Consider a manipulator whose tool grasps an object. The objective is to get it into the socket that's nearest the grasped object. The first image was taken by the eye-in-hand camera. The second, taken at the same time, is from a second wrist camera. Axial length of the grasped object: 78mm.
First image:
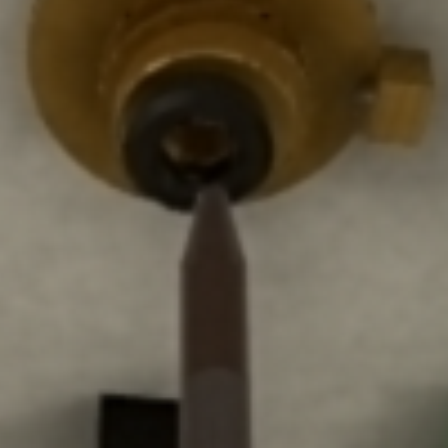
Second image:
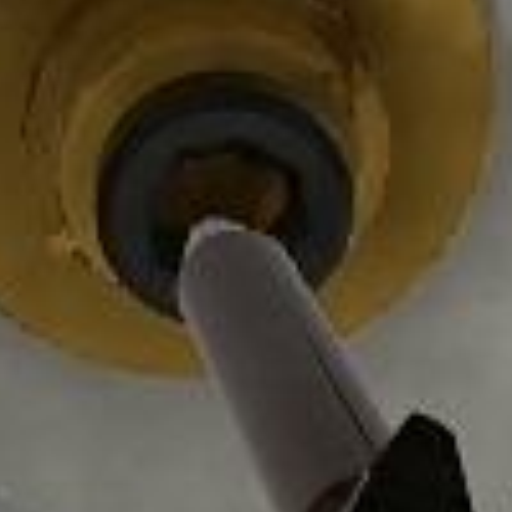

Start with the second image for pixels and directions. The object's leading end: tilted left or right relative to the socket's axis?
Left
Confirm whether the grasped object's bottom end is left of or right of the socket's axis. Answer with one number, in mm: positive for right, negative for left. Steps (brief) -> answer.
Leading end at (213, 241), socket at (225, 216)
Gap along the axis ≈ 6.5 mm
Pushed straight in, it lands at (207, 204)
Its miss has a component of 16.4 px left
Scale that way ≈ 14.6 px/mm
Offset = 16.4 / 14.6 = 1.1 mm
So: -1.1
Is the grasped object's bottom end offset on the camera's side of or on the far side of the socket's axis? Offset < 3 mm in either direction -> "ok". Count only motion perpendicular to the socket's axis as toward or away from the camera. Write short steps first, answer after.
The second image: leading end at (213, 241), socket at (225, 216)
The first image: leading end at (212, 195), socket at (198, 159)
Let g be the gap along the axis, d the offset away from the second image's camera, and s the offset to the right in the second image
s ≈ -1.1 mm
In the second image it looks 1.5 mm out along the axis: 0.39 g + 0.92 d + 0.01 s = 1.5
In the first image it looks 4.1 mm out along the axis: 0.6 g - 0.67 d + 0.44 s = 4.1
Solving: g = 6.4 mm, d = -1.1 mm
So: ok
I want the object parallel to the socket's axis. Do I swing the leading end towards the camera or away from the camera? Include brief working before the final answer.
Leading end at (213, 241)
30 mm back along its center line: (284, 377)
If it were straight, that would be at (247, 442)
The difference has a component of 54.8 px towards the camera
At about 15.33 px/mm, that's 54.8 / 15.33 = 3.6 mm
Its rear end leans asin(3.6 / 30) = 7° that way, so its leading end points away from the camera
So: Towards
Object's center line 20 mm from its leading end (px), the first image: (214, 330)
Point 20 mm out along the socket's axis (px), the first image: (201, 270)
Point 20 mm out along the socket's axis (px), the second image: (247, 338)
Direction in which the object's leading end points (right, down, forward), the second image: [-0.16, -0.27, 0.95]
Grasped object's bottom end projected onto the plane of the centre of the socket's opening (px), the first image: (211, 161)
